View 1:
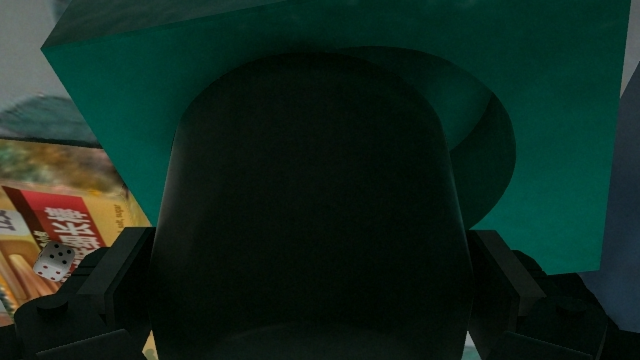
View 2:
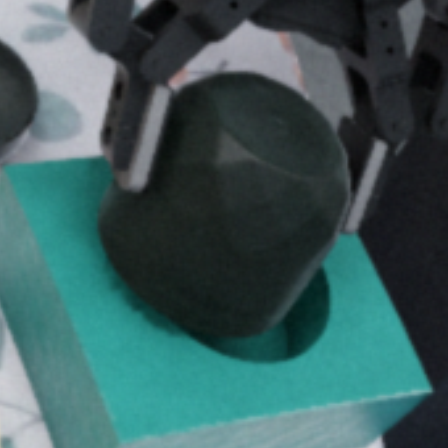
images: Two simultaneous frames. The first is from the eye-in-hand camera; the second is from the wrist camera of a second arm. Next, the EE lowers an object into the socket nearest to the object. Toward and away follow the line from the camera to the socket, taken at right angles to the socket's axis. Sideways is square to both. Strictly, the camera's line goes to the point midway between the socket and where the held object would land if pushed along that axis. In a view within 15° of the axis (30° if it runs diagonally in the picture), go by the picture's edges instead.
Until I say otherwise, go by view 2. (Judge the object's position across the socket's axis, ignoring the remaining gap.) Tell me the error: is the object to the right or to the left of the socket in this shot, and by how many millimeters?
To the left, 13.9 millimeters
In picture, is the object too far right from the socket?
No
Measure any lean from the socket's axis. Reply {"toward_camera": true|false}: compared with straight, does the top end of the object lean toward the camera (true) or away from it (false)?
{"toward_camera": false}
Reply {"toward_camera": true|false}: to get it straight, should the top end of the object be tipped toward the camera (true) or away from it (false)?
{"toward_camera": true}
